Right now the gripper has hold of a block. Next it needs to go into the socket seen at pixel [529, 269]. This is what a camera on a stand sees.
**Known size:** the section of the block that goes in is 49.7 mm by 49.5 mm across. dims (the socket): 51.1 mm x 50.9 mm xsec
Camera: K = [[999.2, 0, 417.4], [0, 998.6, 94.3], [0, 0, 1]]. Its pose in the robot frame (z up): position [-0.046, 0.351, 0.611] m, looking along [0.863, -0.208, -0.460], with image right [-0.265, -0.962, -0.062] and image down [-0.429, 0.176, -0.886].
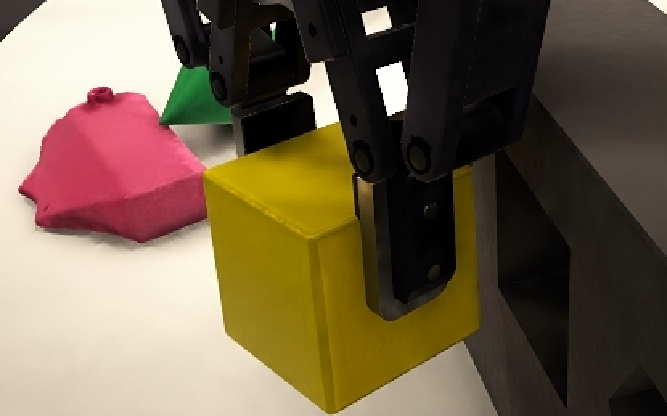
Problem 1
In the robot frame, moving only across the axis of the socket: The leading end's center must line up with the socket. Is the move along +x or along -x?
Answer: -x
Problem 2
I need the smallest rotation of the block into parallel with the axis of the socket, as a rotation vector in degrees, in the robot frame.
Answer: [-4, 0, -25]
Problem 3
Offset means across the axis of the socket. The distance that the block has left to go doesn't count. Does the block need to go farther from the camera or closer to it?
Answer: Closer to the camera, by 20.1 mm.
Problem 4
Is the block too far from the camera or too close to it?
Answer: Too far from the camera, by 20.1 mm.
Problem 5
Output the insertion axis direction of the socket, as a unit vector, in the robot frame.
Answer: [0.00, -1.00, 0.00]
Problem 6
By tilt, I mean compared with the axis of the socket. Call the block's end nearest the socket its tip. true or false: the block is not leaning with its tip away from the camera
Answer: false
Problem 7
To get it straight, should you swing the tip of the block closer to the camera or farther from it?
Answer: closer
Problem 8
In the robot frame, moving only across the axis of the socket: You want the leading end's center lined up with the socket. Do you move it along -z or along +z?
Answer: -z
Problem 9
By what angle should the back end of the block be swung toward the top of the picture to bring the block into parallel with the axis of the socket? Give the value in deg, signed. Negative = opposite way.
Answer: 12
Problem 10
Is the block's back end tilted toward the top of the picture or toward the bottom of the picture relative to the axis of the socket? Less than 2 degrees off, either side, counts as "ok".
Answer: Down
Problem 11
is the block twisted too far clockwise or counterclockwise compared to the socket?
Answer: counterclockwise
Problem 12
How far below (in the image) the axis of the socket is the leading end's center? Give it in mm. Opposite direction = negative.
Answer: -18.9
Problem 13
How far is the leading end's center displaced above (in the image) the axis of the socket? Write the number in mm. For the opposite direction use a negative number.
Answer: 18.9
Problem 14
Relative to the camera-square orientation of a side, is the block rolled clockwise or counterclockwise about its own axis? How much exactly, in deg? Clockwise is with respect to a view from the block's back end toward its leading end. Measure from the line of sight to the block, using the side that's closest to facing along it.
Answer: 35 degrees clockwise
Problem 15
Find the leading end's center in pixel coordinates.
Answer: (418, 219)
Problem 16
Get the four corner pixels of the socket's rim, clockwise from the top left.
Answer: (494, 136), (570, 247), (567, 413), (497, 286)
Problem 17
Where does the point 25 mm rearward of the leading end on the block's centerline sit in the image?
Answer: (344, 253)
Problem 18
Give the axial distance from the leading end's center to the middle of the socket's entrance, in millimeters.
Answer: 21.8
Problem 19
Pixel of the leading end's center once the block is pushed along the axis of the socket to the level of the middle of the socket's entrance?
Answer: (493, 203)
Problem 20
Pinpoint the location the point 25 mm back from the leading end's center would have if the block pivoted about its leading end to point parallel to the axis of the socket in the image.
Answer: (328, 238)
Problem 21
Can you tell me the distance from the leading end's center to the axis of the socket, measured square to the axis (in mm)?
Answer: 27.6
